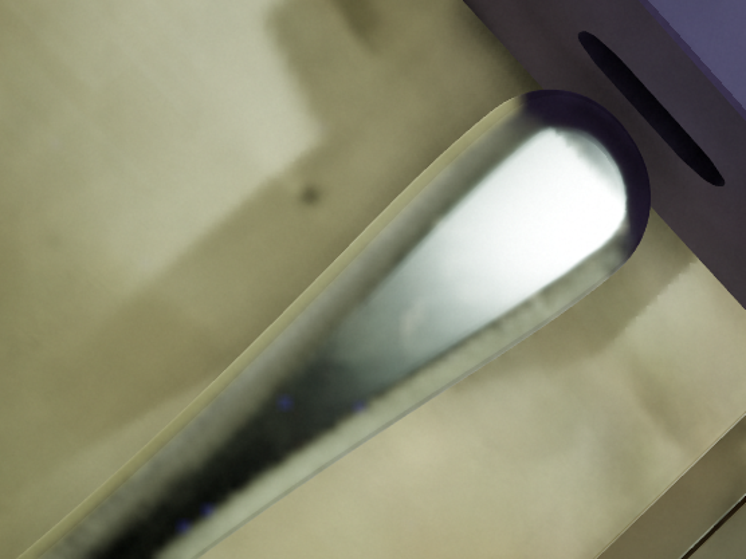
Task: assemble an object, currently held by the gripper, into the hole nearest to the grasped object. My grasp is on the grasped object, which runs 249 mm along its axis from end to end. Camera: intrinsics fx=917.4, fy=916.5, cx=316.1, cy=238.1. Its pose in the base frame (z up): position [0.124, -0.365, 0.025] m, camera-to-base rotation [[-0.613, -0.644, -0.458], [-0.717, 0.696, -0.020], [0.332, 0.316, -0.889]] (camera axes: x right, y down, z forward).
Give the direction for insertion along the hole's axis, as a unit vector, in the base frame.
[0.00, -1.00, 0.00]
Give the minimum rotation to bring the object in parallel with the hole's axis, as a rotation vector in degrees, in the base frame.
[-6, 0, 10]
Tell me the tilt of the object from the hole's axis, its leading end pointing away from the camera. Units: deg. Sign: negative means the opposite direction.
11
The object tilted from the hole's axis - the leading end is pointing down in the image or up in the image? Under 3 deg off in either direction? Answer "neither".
Down
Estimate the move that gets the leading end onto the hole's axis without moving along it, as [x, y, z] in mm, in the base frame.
[2.1, 0.0, 3.1]
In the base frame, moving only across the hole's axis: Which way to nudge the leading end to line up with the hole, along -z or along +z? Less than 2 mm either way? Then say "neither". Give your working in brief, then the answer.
Move down in the image ≈ 0.1 mm, along [-0.81, 0.00, 0.59]
Move farther from the camera ≈ -3.7 mm, along [-0.59, 0.00, -0.81]
z: 0.1 × 0.59 + -3.7 × -0.81 = 3.1 mm
Answer: +z
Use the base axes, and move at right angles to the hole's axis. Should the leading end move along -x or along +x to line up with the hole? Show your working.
Move down in the image ≈ 0.1 mm, along [-0.81, 0.00, 0.59]
Move farther from the camera ≈ -3.7 mm, along [-0.59, 0.00, -0.81]
x: 0.1 × -0.81 + -3.7 × -0.59 = 2.1 mm
Answer: +x
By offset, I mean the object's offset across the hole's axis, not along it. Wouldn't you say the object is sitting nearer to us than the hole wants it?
No
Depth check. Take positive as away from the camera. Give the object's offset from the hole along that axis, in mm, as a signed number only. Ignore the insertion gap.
+3.7
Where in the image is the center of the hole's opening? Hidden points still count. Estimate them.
(651, 109)
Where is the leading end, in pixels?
(624, 134)
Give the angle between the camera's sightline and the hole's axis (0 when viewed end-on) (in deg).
69 deg
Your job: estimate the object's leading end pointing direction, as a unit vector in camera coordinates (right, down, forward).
[0.77, -0.60, 0.20]
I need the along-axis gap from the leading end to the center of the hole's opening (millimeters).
3.1 mm
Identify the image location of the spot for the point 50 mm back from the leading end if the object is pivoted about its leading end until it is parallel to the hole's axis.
(339, 412)
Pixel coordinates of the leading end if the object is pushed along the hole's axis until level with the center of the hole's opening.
(642, 116)
